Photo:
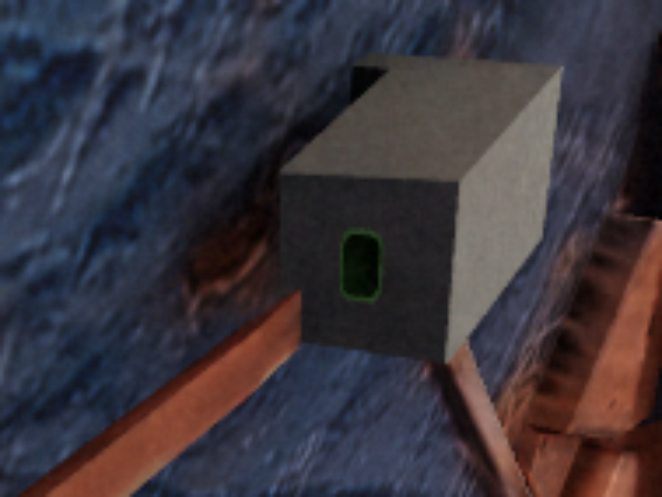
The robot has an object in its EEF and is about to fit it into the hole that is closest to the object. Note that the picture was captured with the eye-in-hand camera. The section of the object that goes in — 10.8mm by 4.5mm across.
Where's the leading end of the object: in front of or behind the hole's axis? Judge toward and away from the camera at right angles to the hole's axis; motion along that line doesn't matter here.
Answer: In front
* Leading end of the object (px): [297, 319]
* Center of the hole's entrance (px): [360, 265]
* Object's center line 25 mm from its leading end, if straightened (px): [225, 397]
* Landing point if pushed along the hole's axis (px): [364, 247]
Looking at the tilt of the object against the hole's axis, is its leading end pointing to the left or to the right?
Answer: Right
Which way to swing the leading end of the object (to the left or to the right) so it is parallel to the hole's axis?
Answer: Left
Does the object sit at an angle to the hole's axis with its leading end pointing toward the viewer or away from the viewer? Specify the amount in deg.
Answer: 5° toward
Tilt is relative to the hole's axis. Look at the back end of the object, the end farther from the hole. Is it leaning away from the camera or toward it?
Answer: Away
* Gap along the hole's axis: 26 mm
